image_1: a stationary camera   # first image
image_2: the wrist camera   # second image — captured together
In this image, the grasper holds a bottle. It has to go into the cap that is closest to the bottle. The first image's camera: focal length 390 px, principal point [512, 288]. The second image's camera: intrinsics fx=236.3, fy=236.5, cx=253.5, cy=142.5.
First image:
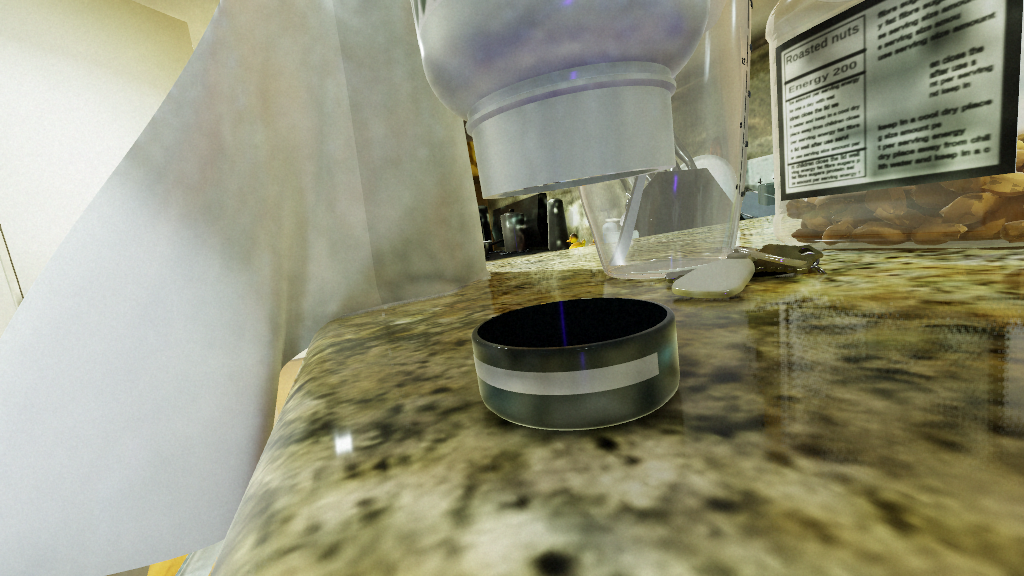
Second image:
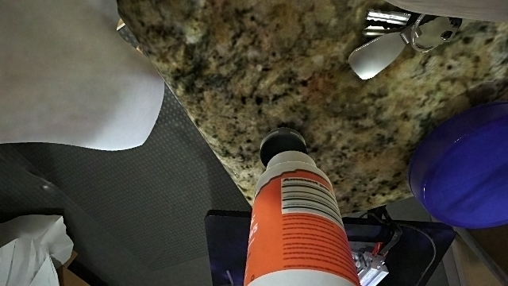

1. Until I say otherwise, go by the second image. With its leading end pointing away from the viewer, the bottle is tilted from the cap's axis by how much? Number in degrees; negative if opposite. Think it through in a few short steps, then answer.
Leading end at [291, 171]
50 mm back along its center line: [295, 227]
If it were straight, that would be at [297, 224]
The difference has a component of 3.1 px away from the viewer
At about 1.27 px/mm, that's 3.1 / 1.27 = 2.4 mm
Its back end leans asin(2.4 / 50) = 3° that way, so its leading end points toward the viewer
=> -3

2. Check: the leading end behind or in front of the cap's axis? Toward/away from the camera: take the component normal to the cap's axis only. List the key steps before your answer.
The second image: leading end at [291, 171], cap at [283, 155]
The first image: leading end at [575, 184], cap at [568, 318]
Let g be the gap along the axis, d the offset away from the second image's camera, and s the offset to the right in the second image
s ≈ 4.7 mm
In the second image it looks 12.3 mm out along the axis: 0.53 g + 0.85 d - 0.02 s = 12.3
In the first image it looks 26.0 mm out along the axis: 0.97 g - 0.23 d + 0.04 s = 26.0
Solving: g = 26.2 mm, d = -1.8 mm
=> in front

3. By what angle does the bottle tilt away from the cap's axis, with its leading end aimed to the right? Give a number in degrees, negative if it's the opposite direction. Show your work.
Leading end at [291, 171]
50 mm back along its center line: [295, 227]
If it were straight, that would be at [297, 224]
The difference has a component of 2.2 px to the left
At about 1.81 px/mm, that's 2.2 / 1.81 = 1.2 mm
Its back end leans asin(1.2 / 50) = 1° that way, so its leading end points to the right
=> 1
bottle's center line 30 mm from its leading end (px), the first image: [554, 16]
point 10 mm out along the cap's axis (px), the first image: [562, 269]
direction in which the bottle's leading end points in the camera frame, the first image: [0.16, 0.97, 0.19]
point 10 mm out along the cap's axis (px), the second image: [284, 161]
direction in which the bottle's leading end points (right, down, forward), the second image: [0.08, -0.52, 0.85]
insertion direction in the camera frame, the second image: [0.07, -0.48, 0.87]
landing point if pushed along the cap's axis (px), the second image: [288, 153]
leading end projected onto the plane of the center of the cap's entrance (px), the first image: [589, 313]
